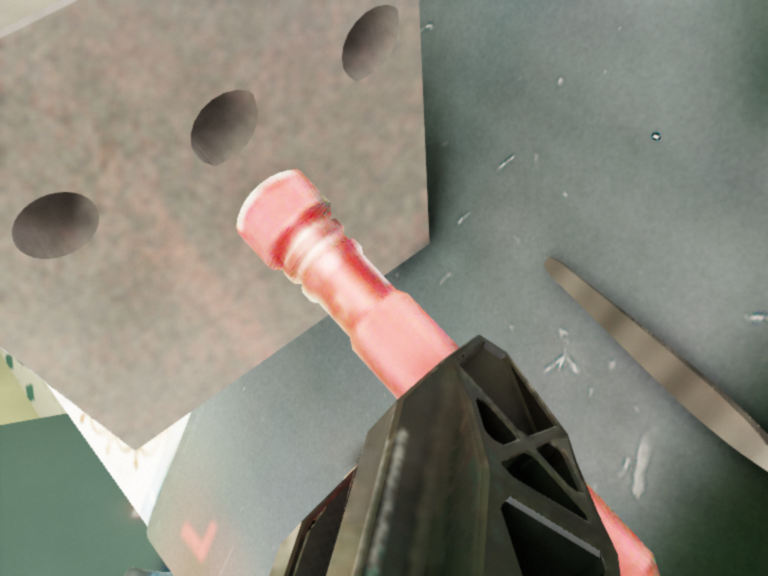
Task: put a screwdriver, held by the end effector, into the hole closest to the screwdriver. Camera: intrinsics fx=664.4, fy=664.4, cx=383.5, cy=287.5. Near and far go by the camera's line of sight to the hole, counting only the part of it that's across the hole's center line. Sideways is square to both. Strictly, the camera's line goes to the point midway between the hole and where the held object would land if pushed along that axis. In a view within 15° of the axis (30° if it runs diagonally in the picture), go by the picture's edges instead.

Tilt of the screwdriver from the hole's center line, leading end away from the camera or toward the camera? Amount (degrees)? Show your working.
Leading end at [265, 200]
30 mm back along its center line: [378, 323]
If it were straight, that would be at [369, 315]
The difference has a component of 15.6 px away from the camera
At about 2.73 px/mm, that's 15.6 / 2.73 = 5.7 mm
Its back end leans asin(5.7 / 30) = 11° that way, so its leading end points toward the camera
=> toward, 11 degrees
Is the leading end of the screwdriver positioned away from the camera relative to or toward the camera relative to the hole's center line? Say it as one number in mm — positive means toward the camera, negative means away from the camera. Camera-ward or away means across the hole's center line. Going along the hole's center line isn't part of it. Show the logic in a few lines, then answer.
Leading end at [265, 200], hole at [225, 128]
Gap along the axis ≈ 23.4 mm
Pushed straight in, it lands at [200, 127]
Its miss has a component of 17.1 px toward the camera
Scale that way ≈ 3.96 px/mm
Offset = 17.1 / 3.96 = 4.3 mm
=> 4.3
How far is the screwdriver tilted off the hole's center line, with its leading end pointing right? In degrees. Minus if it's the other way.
0
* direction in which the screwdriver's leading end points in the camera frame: [-0.66, -0.70, 0.27]
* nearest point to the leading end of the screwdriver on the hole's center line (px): [291, 198]
